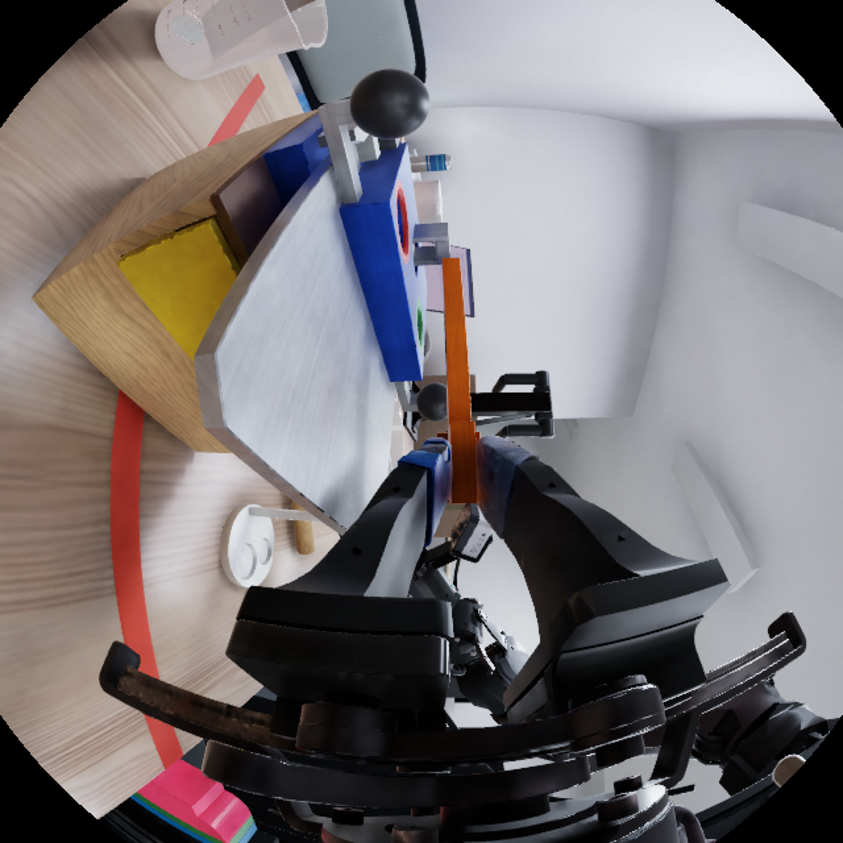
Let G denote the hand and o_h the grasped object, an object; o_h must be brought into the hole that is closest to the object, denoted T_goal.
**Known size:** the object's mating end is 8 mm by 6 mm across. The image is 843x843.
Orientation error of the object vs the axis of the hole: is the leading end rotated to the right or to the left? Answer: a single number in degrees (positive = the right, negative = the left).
-3
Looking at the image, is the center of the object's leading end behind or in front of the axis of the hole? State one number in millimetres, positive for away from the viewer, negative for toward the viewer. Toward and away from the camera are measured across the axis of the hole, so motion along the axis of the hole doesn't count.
0.5
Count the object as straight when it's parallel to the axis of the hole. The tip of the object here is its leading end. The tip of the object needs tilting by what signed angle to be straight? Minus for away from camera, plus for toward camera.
-18°
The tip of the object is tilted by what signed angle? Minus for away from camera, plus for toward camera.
+18°
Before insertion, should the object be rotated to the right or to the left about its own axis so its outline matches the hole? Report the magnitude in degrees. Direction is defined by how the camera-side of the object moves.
4 degrees left
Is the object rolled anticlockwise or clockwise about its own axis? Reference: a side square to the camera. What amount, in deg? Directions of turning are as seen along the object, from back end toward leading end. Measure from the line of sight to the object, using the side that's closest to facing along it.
4 degrees clockwise
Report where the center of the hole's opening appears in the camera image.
[423, 251]
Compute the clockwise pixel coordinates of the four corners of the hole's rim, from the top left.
[410, 243], [435, 242], [436, 259], [412, 261]
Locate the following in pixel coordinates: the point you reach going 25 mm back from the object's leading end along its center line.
[453, 306]
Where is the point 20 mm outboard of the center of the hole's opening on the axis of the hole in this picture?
[421, 276]
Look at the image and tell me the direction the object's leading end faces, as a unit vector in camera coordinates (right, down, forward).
[-0.01, -0.98, 0.21]
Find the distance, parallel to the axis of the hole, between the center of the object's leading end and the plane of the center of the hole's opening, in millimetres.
6.2 mm
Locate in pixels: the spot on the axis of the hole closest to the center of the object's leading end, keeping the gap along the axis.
[423, 258]
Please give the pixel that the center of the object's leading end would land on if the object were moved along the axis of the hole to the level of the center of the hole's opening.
[450, 253]
